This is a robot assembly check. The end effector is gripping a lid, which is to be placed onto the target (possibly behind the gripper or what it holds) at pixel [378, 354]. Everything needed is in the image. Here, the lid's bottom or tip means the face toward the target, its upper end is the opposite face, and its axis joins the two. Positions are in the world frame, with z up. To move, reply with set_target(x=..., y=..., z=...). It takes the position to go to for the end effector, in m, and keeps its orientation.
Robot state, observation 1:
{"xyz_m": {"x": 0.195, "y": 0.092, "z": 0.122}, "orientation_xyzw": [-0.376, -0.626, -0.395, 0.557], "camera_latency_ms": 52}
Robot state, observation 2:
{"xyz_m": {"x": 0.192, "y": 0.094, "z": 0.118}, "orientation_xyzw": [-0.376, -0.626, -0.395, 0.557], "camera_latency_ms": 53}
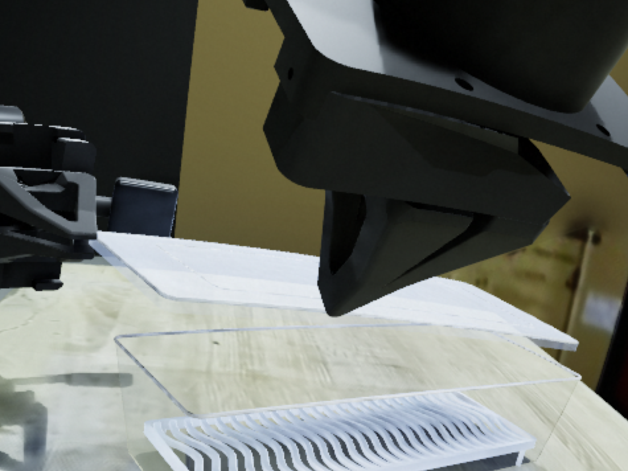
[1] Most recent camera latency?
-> 53 ms
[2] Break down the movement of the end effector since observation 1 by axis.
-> {"x": -0.003, "y": 0.002, "z": -0.004}
